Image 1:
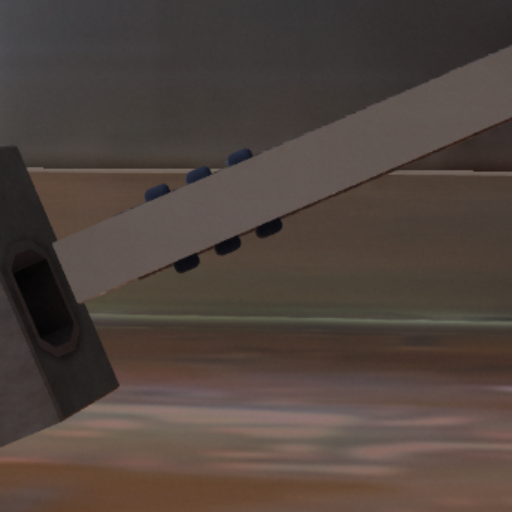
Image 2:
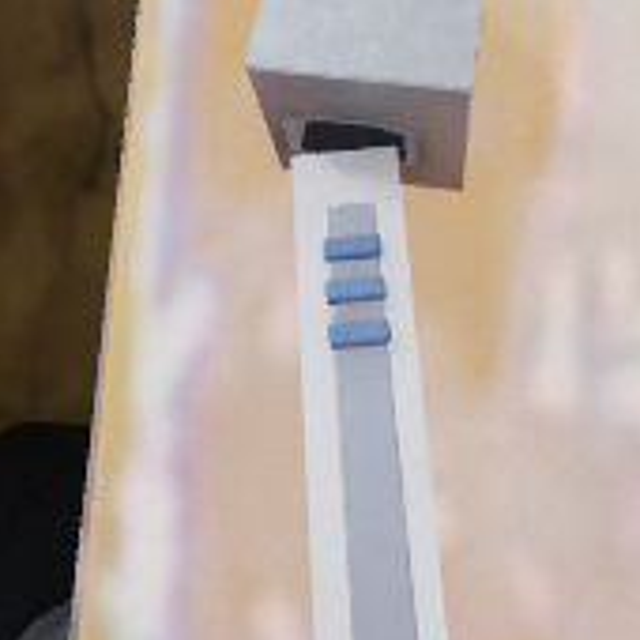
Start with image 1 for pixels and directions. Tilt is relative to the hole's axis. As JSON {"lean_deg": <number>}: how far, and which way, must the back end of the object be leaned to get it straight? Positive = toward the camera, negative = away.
{"lean_deg": 14}

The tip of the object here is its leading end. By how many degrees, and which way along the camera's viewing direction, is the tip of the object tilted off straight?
14° toward the camera

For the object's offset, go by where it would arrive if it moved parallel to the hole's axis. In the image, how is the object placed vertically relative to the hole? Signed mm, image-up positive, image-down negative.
+1.9 mm
